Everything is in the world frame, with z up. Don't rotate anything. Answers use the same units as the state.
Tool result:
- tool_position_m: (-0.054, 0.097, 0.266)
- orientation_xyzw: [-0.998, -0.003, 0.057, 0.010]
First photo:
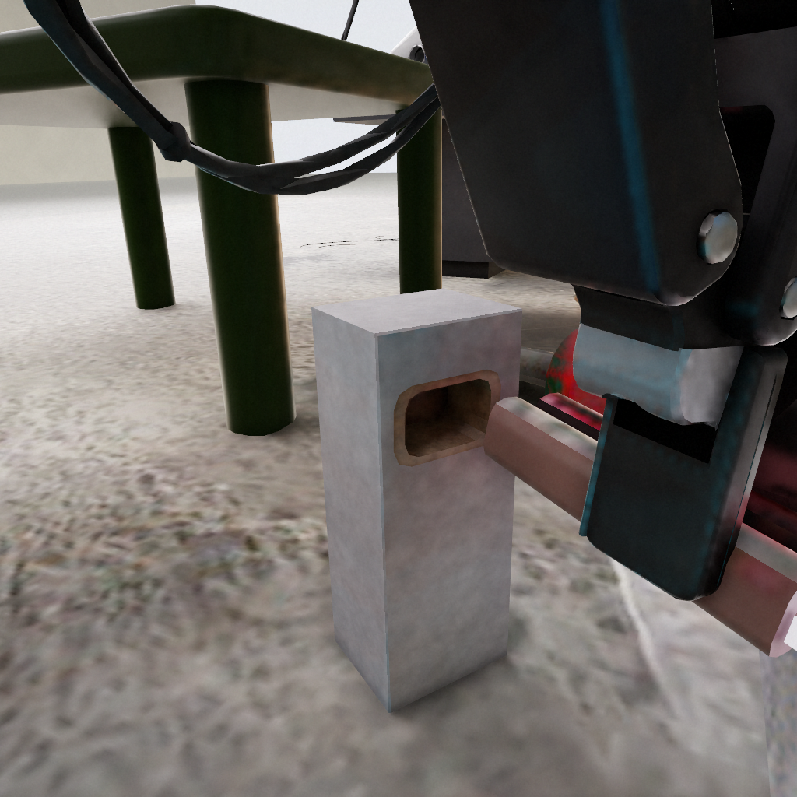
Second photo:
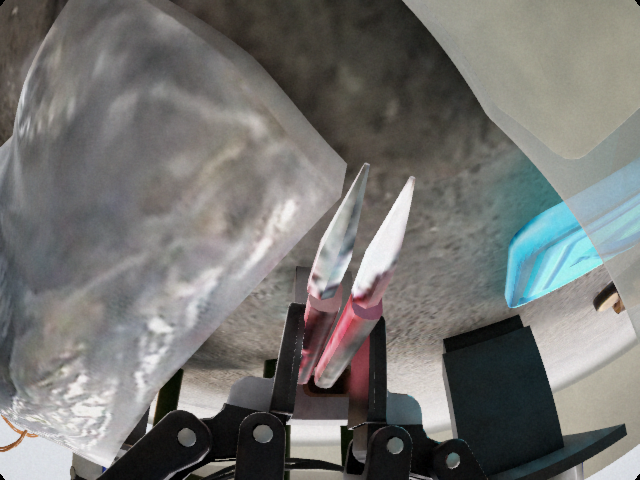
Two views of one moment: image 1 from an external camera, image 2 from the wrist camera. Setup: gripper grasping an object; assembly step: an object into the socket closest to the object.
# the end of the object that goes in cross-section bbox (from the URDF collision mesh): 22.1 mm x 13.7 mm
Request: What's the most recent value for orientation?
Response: [-0.998, -0.003, 0.057, 0.010]
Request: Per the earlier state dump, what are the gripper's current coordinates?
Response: (-0.054, 0.097, 0.266)
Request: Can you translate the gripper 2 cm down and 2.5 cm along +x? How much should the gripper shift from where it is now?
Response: (0.025, 0.000, -0.020)
